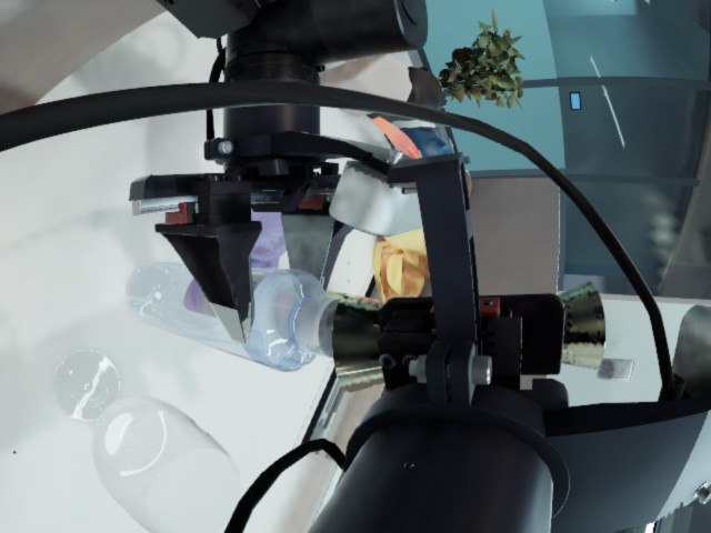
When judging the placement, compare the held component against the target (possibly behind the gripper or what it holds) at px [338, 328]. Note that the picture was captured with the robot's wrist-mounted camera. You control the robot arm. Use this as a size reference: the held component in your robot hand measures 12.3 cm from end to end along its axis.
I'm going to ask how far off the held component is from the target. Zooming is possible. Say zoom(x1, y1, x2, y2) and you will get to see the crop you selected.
zoom(280, 270, 410, 400)
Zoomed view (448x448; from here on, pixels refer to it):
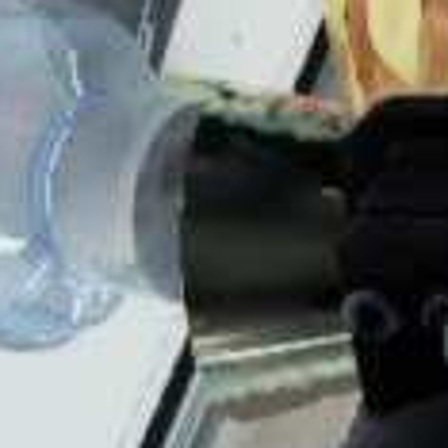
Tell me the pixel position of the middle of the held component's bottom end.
(247, 251)
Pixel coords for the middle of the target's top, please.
(200, 203)
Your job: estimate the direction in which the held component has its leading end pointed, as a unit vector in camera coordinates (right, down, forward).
[-0.94, 0.09, 0.32]
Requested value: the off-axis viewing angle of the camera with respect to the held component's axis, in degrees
70°
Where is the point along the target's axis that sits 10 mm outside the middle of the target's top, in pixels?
(252, 212)
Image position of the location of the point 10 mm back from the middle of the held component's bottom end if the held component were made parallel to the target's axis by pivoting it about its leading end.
(303, 262)
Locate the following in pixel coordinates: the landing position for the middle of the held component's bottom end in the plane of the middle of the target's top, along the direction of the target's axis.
(185, 240)
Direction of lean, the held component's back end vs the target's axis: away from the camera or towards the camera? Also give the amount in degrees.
Away, 12°
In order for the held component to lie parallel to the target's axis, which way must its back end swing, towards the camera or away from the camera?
Towards
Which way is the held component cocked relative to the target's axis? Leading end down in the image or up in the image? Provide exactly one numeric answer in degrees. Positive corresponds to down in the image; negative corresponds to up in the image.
11
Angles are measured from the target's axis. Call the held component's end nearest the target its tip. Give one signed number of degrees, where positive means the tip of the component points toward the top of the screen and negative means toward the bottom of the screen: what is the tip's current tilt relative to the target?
-11
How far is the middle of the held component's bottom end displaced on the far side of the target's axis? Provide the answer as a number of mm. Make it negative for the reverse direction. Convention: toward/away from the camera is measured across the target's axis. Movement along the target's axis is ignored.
-2.2
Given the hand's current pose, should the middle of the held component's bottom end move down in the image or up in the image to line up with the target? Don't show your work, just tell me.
Up
